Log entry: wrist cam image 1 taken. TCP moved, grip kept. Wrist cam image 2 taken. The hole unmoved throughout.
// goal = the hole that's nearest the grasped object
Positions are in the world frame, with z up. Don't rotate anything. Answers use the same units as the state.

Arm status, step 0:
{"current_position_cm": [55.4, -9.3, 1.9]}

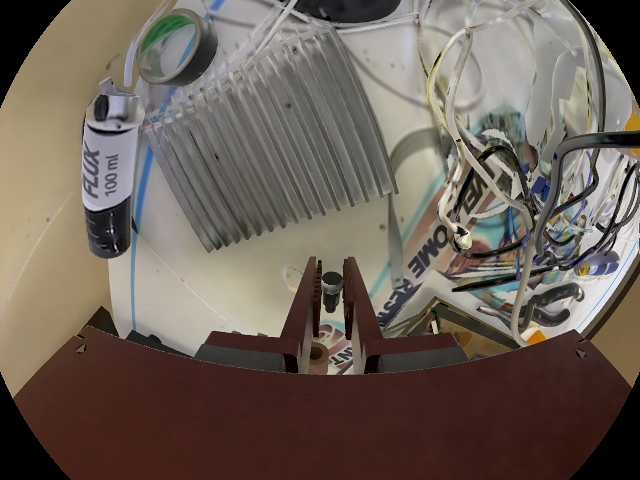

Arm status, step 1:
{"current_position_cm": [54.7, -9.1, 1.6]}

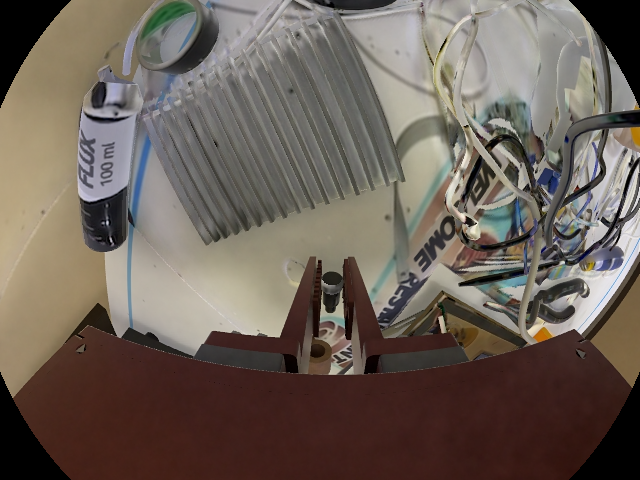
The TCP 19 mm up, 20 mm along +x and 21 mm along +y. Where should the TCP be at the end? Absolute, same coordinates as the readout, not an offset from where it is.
[56.7, -7.0, 3.5]
